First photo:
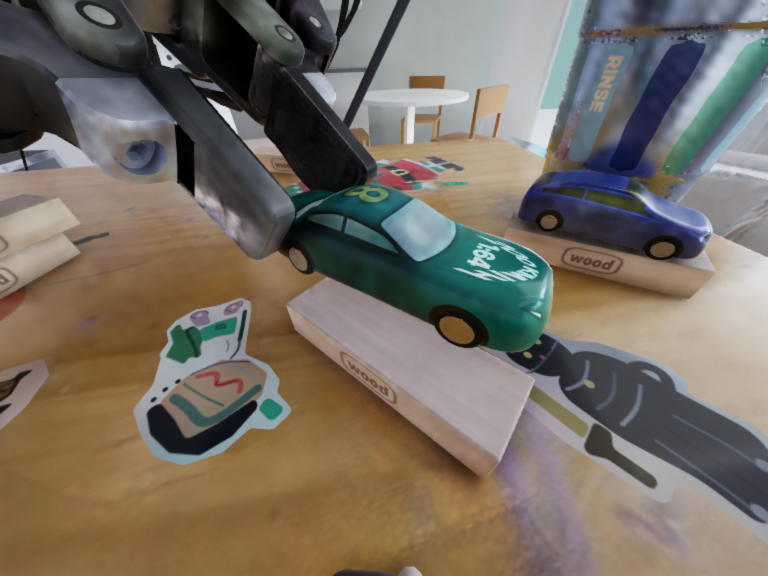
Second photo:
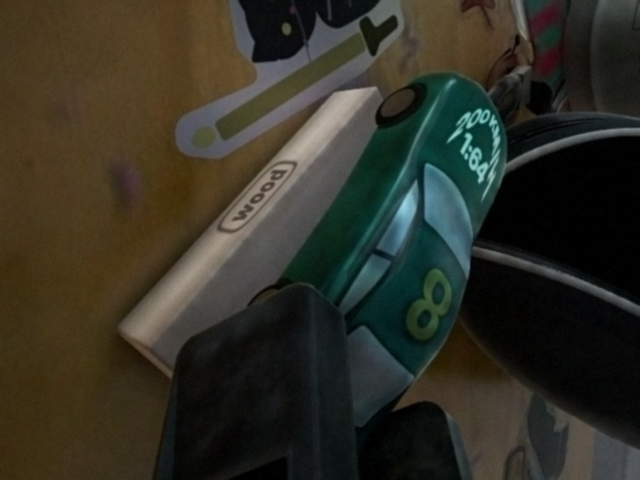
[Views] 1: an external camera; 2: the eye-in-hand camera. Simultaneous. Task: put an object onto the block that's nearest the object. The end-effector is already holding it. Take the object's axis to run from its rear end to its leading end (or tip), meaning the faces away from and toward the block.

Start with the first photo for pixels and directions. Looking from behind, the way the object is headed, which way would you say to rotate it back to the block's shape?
Clockwise.
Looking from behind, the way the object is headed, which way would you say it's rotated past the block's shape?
Counterclockwise.
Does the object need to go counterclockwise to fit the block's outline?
No
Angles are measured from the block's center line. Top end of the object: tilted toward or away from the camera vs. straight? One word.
away
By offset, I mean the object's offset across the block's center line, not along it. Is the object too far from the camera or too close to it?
Too far from the camera, by 5.5 mm.
